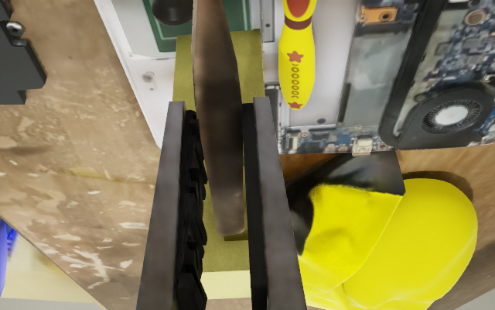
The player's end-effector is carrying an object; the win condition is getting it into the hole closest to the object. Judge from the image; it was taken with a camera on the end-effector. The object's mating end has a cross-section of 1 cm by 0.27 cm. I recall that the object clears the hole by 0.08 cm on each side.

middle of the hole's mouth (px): (237, 235)
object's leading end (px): (230, 232)
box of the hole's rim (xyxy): [221, 228, 253, 241]
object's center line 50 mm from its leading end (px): (222, 144)
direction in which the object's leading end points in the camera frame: [0.02, 0.62, 0.79]
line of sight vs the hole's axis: 21.4 degrees
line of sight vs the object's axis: 28.3 degrees
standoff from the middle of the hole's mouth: 1 mm
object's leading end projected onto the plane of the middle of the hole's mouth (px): (231, 234)

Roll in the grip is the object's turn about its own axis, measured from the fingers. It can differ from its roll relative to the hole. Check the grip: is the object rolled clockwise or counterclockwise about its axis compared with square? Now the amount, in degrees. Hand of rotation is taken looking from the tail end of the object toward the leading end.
counterclockwise, 7.6 degrees

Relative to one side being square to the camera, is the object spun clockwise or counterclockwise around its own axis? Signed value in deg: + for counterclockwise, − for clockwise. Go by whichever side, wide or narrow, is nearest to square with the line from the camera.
4.0

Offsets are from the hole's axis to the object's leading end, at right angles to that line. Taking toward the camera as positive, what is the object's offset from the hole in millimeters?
-1 mm

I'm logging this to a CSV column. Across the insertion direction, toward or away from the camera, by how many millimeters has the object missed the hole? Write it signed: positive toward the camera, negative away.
-1

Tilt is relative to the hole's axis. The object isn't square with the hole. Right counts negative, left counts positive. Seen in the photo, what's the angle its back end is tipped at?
-4.0°

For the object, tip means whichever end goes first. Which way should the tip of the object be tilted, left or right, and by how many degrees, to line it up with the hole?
Right, 4.0 degrees

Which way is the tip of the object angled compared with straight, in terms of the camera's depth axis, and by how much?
Toward the camera, 6.1°

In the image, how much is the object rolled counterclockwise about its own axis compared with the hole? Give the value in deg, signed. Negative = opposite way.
8.7

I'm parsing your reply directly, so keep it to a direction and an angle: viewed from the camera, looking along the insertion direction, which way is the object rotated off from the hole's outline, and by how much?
counterclockwise 8.7°
